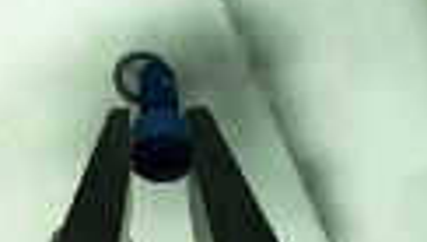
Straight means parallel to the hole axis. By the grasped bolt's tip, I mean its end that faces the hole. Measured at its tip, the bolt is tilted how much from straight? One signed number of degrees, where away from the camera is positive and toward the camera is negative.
-13°
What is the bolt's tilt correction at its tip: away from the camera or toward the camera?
The tip needs 13° away from the camera.
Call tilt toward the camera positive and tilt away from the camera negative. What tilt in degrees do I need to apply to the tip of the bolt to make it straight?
-13°
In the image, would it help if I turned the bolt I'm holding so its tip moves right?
Yes
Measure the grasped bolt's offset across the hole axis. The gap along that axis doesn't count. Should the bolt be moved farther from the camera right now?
Yes
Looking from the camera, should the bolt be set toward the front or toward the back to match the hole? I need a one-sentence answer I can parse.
It should be set toward the back.
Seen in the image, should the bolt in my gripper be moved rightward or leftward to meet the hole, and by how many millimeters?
Leftward, 3.2 mm
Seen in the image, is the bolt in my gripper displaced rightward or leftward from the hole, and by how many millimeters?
Rightward, 3.2 mm
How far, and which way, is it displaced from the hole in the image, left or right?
3.2 mm right
